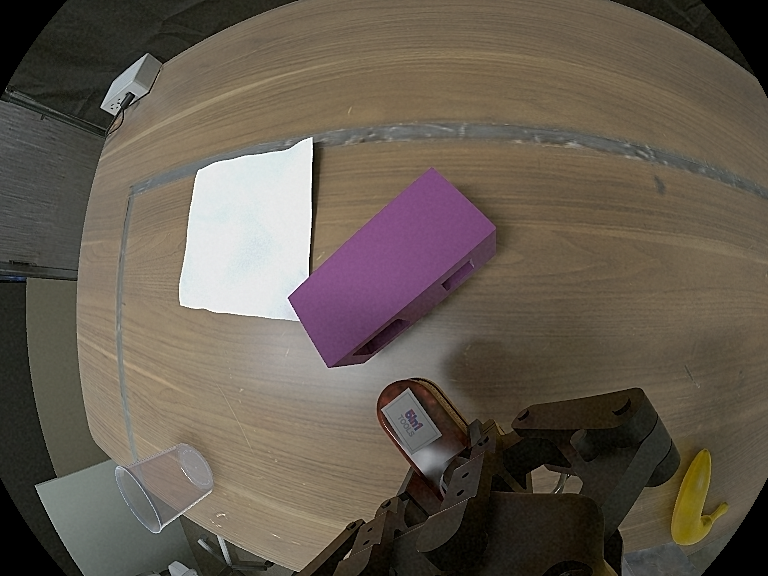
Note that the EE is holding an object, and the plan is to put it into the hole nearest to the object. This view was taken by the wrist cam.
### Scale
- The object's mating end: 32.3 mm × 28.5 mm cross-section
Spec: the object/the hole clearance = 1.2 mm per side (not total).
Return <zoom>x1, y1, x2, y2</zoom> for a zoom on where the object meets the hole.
<zoom>270, 260, 490, 480</zoom>
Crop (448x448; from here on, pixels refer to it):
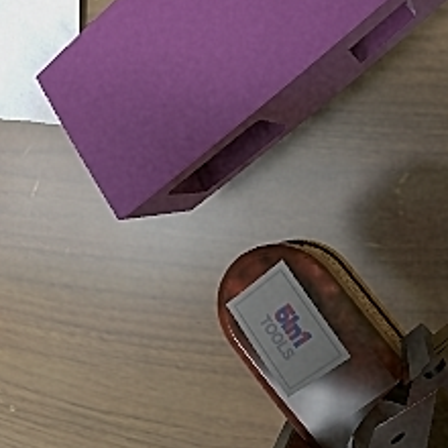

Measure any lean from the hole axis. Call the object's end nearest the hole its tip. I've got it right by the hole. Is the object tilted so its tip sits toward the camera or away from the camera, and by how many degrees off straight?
Tip away from the camera, 3.8°

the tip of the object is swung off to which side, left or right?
left

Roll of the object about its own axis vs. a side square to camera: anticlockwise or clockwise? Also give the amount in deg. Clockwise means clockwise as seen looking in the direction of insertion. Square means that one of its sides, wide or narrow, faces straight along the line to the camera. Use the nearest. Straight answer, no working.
anticlockwise, 18.0 degrees

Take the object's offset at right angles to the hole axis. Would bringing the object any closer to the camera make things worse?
Yes

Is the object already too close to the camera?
Yes

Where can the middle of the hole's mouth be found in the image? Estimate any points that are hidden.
(230, 159)

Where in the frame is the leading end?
(253, 253)

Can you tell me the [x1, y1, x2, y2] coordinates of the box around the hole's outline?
[163, 118, 289, 195]

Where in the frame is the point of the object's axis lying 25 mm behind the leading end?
(312, 326)

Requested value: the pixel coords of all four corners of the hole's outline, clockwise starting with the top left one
(163, 195), (258, 118), (289, 126), (207, 192)

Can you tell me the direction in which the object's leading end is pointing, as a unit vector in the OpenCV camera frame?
[-0.60, -0.69, 0.41]

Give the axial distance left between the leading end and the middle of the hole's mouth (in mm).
27.3 mm

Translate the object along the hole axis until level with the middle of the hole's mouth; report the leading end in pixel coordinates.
(196, 171)

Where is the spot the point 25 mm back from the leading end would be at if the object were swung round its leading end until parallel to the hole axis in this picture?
(307, 329)
